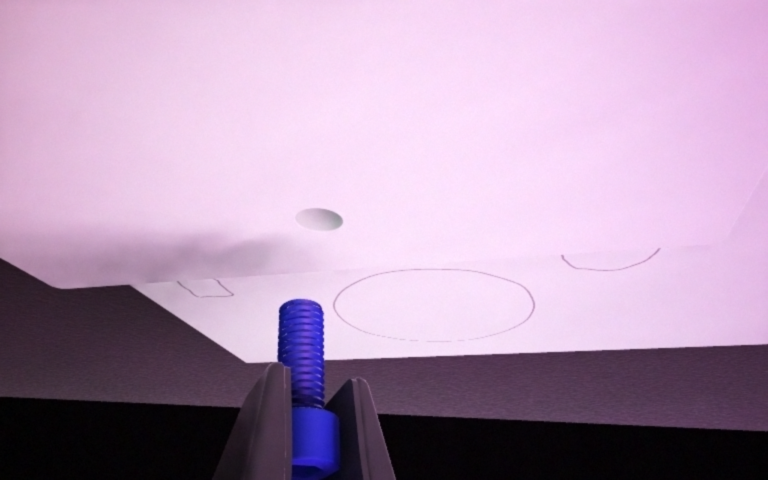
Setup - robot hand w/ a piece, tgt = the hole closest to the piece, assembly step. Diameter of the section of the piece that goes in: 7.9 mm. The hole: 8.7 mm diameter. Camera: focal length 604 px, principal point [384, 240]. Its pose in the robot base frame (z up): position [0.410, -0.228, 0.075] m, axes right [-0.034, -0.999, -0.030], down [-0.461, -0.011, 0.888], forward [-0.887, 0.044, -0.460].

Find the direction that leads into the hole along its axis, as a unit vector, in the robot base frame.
[0.00, 0.00, -1.00]
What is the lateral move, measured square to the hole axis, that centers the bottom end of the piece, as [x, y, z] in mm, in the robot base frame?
[1.8, -2.0, 0.0]
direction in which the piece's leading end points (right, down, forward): [-0.07, -0.81, 0.59]
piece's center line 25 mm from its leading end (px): [299, 452]
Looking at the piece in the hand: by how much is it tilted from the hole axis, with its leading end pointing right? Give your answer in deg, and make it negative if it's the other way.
-4.2
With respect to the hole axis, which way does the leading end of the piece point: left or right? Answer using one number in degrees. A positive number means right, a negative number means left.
-4.2
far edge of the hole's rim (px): [317, 231]
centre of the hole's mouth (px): [319, 220]
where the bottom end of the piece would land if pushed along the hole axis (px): [309, 225]
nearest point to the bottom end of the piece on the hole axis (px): [311, 306]
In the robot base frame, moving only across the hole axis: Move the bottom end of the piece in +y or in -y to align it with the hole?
-y
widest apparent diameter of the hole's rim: 46 px
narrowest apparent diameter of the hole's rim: 22 px
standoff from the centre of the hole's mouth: 17.2 mm
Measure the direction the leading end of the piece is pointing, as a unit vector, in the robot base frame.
[-0.14, 0.10, -0.98]
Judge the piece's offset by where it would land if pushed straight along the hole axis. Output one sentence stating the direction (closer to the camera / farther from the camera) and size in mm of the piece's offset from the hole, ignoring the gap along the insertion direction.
The piece is 2.2 mm farther from the camera.
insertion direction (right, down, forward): [0.03, -0.89, 0.46]
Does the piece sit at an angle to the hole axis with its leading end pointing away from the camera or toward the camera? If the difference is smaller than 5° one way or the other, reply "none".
away
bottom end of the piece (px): [301, 310]
